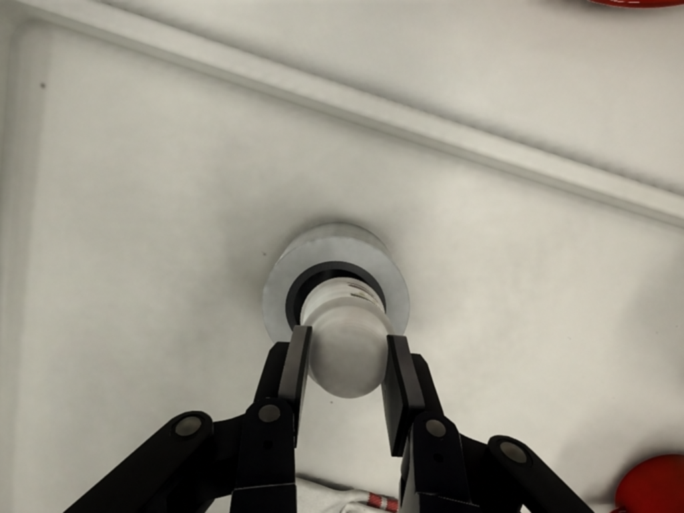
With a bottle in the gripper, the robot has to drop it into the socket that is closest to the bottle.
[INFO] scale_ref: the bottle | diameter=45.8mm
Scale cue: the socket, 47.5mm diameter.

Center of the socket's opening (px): (335, 309)
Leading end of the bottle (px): (342, 319)
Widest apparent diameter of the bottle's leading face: 84 px
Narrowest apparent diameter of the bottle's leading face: 83 px
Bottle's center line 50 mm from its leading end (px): (347, 346)
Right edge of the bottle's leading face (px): (384, 319)
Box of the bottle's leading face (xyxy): [300, 277, 384, 360]
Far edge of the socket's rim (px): (334, 347)
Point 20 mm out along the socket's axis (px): (334, 324)
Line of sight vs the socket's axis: 23°
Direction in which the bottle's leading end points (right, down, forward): [-0.04, -0.04, 1.00]
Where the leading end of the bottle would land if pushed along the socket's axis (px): (342, 313)
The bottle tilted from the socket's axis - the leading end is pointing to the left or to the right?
Left
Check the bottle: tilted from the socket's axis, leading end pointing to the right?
No
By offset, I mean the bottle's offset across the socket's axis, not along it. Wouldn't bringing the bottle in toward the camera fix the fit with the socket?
Yes
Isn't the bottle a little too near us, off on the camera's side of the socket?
No
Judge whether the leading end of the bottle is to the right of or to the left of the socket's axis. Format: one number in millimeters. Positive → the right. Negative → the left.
4.1
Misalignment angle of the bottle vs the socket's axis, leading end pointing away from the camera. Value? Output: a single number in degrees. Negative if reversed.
12
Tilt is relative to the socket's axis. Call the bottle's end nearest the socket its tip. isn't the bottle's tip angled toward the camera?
no
